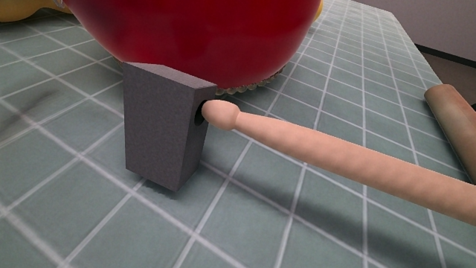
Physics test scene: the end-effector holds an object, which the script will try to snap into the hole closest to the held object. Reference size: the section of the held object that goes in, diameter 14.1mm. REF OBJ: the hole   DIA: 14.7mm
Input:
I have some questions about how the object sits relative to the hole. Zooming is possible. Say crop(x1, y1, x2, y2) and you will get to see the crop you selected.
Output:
crop(170, 50, 310, 190)
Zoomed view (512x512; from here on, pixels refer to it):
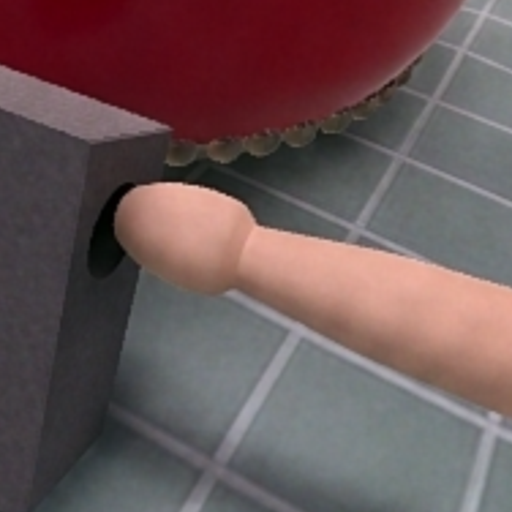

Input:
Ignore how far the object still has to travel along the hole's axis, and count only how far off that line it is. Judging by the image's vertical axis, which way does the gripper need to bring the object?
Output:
Down

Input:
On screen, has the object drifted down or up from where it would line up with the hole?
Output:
Up

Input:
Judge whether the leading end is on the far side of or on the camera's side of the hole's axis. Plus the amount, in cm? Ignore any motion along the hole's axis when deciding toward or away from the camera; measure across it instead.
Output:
camera's side, 0.17 cm

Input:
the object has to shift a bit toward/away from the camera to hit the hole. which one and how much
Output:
away, 1.7 mm
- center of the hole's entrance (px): (115, 232)
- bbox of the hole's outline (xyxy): [87, 182, 140, 279]
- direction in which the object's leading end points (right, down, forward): [-0.93, -0.35, 0.12]
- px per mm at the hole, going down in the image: 7.0

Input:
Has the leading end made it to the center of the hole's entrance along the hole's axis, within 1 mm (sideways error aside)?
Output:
yes
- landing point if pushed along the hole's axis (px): (118, 211)
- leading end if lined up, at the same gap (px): (119, 233)
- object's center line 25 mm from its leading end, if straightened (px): (289, 277)
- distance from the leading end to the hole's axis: 0.33 cm
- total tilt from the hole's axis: 1 degree
